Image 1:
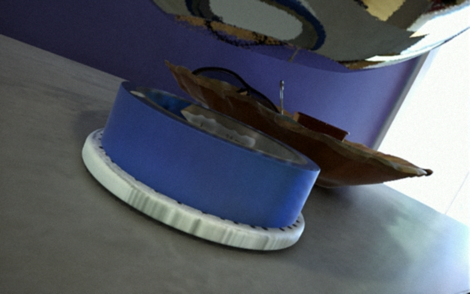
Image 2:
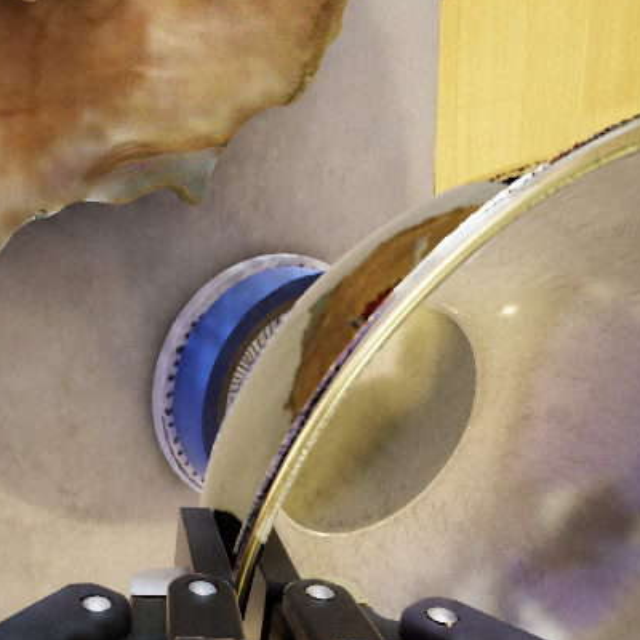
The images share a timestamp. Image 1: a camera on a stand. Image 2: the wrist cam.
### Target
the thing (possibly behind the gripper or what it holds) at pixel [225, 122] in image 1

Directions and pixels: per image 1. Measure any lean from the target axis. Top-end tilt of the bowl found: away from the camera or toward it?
The top end is tilted 4° toward the camera.

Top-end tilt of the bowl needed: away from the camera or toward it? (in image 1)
The top end needs tilting 4° away from the camera.

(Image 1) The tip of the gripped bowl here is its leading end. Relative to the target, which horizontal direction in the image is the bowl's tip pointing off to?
Right

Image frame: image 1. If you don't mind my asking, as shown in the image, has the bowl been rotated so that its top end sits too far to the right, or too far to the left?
Its top end sits 7° too far to the left.

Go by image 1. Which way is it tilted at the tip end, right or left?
right

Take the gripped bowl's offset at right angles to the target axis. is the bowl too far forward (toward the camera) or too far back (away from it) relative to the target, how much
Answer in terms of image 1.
too far back, 4.6 mm
